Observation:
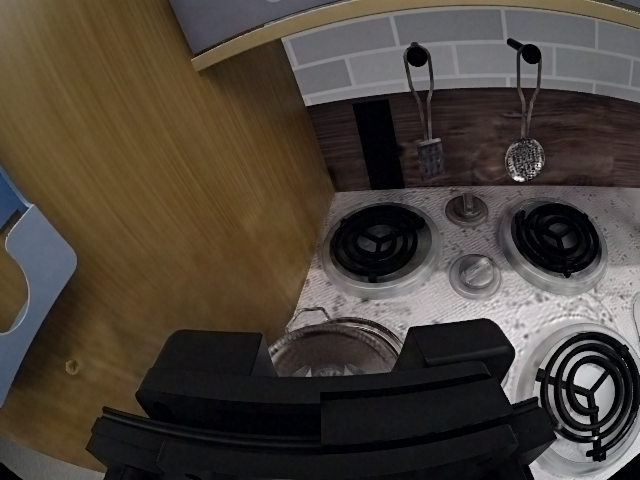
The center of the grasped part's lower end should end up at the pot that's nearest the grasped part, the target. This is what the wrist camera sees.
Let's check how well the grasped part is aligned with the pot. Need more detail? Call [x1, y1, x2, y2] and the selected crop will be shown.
[180, 200, 460, 480]
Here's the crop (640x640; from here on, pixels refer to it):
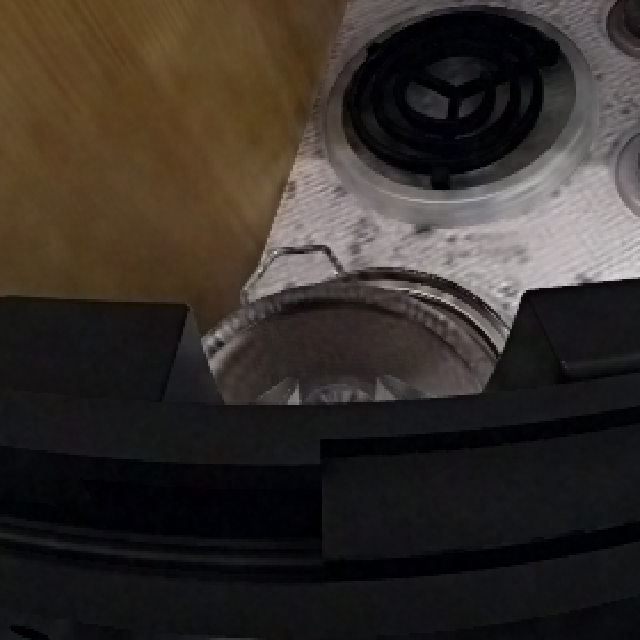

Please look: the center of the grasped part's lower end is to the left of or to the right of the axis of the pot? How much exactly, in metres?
left, 0.0017 m

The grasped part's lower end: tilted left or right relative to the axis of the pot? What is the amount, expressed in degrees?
left, 17°

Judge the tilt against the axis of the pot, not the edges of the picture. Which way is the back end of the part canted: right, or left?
It's canted right.

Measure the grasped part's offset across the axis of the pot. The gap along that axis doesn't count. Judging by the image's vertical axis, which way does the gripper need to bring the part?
Up
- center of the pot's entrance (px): x=361, y=413
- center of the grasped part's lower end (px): x=337, y=438
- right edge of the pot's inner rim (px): x=528, y=389
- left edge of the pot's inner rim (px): x=209, y=424
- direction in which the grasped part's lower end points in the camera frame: [0.00, 0.70, 0.71]
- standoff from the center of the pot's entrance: 0.0210 m
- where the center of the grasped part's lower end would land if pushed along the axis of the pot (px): x=357, y=456
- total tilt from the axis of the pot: 17°
